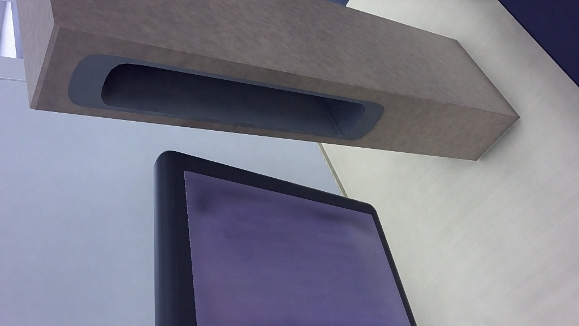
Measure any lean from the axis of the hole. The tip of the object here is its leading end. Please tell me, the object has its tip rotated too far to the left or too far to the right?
Too far to the right.

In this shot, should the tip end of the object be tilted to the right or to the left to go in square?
It should be tilted to the left.

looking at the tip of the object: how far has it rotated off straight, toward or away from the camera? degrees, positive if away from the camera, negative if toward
+8°

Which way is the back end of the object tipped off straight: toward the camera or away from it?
The back end is tipped toward the camera.

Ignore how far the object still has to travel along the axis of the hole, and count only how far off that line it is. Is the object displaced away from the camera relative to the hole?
Yes

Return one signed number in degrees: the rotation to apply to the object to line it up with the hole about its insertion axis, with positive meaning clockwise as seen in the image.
-2
